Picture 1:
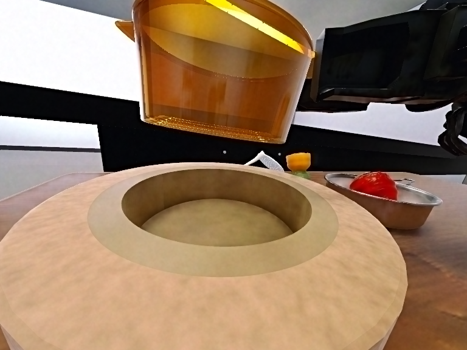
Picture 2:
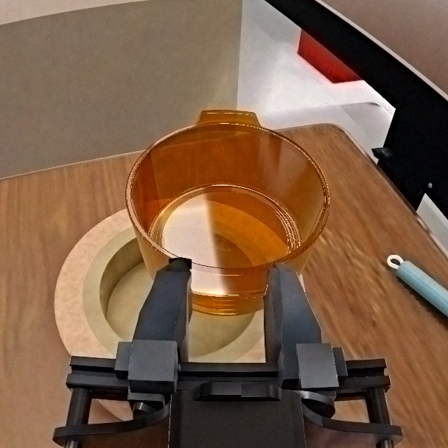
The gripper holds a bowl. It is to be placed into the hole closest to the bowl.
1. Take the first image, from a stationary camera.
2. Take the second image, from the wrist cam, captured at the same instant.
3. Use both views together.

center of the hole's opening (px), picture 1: x=221, y=188
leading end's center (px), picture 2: x=224, y=243
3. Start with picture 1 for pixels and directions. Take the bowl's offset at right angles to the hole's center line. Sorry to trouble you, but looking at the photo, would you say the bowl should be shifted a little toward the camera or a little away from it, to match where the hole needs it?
toward
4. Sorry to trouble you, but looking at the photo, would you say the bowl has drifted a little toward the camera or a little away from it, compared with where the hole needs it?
away
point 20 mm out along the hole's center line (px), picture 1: x=224, y=148
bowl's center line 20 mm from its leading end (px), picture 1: x=221, y=94
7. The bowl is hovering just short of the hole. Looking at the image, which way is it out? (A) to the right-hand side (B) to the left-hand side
B
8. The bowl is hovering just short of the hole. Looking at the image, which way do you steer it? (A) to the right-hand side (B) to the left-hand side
A
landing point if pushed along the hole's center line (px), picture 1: x=215, y=175
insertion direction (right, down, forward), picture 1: [-0.08, 0.96, 0.27]
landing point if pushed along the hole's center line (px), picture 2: x=222, y=276
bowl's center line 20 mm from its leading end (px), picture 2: x=226, y=217
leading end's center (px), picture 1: x=217, y=131
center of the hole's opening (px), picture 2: x=179, y=286
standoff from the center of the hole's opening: 2.71 cm
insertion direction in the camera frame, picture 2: [-0.06, 0.69, 0.73]
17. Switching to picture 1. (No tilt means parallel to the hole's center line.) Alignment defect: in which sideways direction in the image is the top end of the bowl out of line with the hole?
Right
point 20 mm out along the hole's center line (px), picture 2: x=177, y=262
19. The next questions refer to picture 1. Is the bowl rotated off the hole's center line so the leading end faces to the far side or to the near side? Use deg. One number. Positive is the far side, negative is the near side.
1
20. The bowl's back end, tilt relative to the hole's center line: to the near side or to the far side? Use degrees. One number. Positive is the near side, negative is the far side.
1
